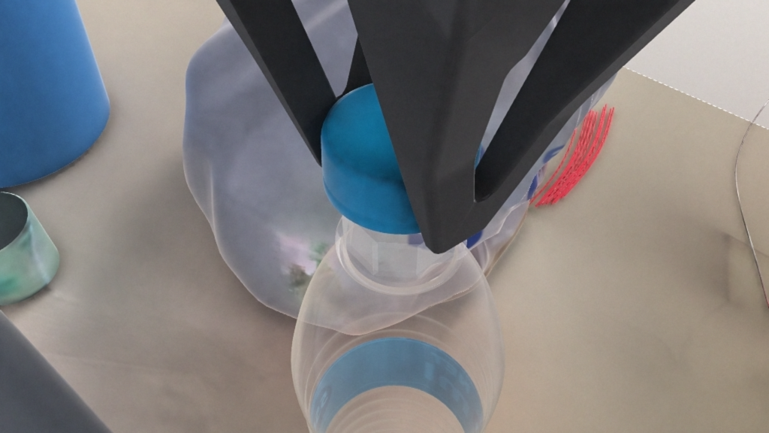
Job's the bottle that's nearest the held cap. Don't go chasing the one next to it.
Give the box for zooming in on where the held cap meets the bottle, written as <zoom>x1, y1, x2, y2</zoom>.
<zoom>300, 90, 530, 320</zoom>
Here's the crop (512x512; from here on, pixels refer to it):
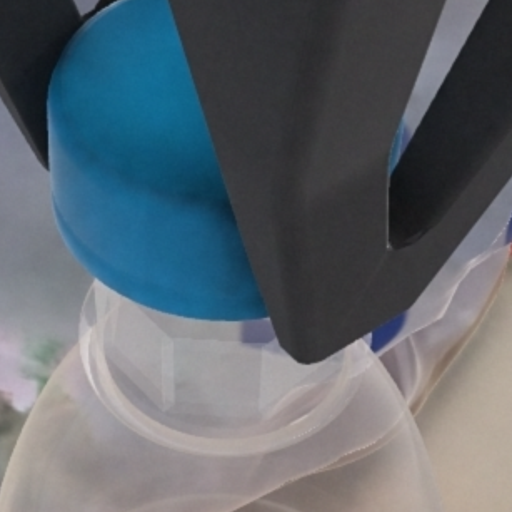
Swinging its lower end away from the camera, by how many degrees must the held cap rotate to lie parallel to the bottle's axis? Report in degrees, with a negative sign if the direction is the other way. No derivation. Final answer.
1
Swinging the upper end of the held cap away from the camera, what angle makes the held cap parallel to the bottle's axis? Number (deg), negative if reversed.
-1
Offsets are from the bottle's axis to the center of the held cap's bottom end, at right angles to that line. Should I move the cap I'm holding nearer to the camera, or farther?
I should move it nearer.
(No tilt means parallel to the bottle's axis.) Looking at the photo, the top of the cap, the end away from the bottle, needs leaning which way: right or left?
left
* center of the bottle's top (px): x=226, y=250
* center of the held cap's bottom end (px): x=220, y=193
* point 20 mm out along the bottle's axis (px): x=230, y=103
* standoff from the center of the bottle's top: 6.4 mm
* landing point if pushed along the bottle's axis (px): x=219, y=237
